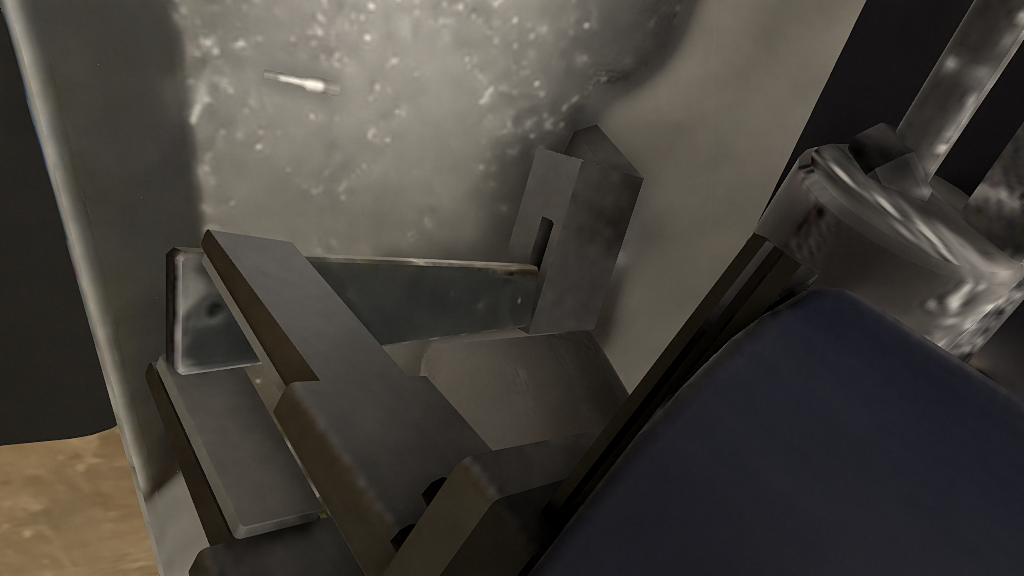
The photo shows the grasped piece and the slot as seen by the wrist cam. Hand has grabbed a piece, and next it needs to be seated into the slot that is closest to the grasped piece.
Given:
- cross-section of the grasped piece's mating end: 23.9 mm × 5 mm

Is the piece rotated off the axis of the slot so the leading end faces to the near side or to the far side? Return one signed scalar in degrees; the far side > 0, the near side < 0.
2

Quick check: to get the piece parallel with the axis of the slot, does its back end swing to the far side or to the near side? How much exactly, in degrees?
far side, 2°

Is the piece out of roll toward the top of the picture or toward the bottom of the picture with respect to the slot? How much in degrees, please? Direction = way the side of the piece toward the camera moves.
up, 7°

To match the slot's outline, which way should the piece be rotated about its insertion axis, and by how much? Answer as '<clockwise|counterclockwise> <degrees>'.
clockwise 7

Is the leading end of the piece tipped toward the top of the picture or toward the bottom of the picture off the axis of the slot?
up

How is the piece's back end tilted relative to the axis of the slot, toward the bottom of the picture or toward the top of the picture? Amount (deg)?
down, 2°

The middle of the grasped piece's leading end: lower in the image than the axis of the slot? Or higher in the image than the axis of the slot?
lower

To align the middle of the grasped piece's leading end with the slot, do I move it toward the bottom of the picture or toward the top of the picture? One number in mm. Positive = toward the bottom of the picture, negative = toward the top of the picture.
-16.9

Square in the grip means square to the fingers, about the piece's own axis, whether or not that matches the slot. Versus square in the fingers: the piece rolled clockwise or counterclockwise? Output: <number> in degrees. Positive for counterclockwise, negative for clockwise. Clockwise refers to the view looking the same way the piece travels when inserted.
24

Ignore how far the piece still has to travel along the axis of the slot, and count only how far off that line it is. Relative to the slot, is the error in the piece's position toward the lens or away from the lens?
Away from the lens

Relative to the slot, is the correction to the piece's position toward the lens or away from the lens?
Toward the lens
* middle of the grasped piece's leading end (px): [530, 294]
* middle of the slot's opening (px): [538, 250]
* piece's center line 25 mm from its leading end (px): [488, 297]
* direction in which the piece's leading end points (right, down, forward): [0.61, -0.03, 0.80]
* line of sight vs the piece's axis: 36°
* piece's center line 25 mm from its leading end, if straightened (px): [486, 295]
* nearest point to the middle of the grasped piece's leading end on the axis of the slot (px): [535, 249]
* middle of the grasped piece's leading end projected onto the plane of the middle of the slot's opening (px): [534, 294]
